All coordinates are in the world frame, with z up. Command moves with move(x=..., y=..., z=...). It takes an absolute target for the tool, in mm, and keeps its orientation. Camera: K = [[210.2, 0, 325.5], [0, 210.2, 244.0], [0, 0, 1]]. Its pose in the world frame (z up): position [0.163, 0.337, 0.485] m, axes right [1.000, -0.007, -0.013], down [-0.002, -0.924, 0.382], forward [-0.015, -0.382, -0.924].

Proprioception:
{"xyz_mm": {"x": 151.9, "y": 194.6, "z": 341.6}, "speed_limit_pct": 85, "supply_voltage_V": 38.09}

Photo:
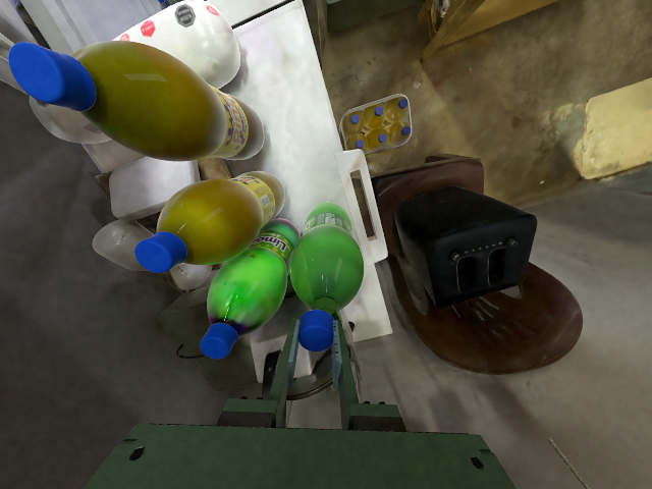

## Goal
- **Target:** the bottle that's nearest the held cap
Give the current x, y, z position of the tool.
{"x": 151.9, "y": 194.6, "z": 341.6}
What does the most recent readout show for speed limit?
85%
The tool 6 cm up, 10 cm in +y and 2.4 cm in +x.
move(x=175.9, y=294.6, z=401.6)
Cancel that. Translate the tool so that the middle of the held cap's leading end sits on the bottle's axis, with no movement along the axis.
move(x=159.7, y=196.2, z=341.6)
